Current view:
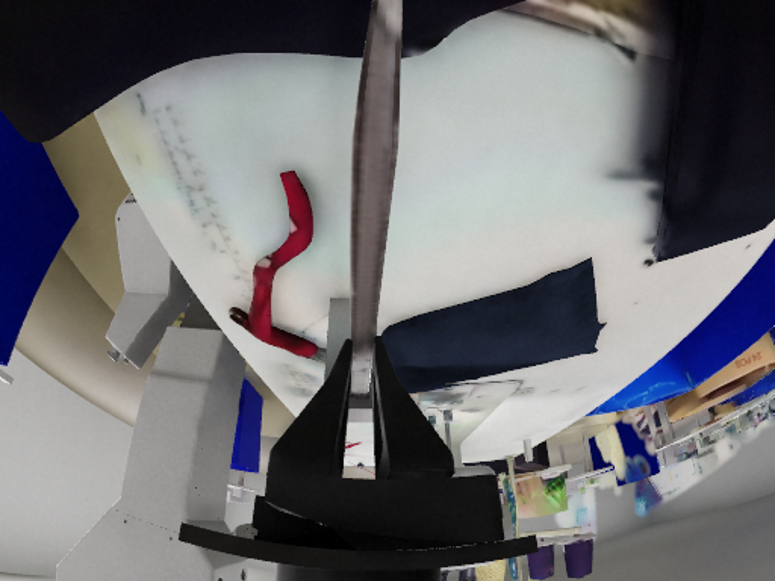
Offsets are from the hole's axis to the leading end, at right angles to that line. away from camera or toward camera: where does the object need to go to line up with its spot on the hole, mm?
toward camera, 2.2 mm
